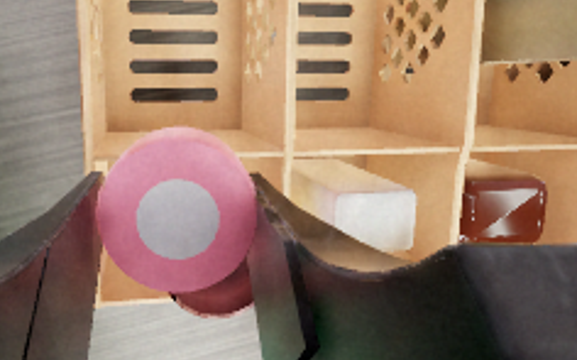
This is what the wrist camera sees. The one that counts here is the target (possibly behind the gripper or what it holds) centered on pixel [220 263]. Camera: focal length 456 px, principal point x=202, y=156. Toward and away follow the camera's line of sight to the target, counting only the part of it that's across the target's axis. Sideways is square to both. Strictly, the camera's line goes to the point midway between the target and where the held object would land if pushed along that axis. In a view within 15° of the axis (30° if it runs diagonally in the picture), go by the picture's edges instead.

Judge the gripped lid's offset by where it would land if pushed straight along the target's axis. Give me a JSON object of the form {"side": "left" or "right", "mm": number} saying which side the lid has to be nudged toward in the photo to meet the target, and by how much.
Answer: {"side": "right", "mm": 4.0}
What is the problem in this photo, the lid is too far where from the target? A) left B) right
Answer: A
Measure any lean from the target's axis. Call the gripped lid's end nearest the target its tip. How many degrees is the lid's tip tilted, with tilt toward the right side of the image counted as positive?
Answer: 6°
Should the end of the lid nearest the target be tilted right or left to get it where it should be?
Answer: left
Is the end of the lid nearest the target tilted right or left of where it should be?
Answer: right
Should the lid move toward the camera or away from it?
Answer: away
